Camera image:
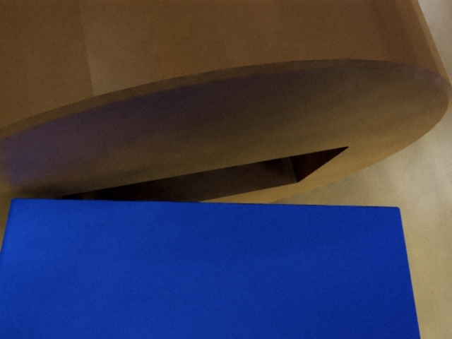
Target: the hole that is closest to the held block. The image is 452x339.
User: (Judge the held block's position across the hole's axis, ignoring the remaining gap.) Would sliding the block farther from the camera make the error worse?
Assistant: No
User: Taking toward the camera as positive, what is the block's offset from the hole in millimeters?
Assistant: 13.7 mm
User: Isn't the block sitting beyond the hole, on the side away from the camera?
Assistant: No
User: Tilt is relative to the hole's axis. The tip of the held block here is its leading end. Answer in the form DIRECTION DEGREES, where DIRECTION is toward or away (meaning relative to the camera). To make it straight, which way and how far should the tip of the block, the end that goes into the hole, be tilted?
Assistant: toward 8
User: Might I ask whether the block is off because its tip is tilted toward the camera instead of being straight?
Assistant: No
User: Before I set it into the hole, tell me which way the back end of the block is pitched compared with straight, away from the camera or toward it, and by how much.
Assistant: Toward the camera by 8°
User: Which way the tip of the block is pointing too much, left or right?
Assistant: It points too much to the right.
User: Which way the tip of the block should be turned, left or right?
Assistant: It should be turned to the left.
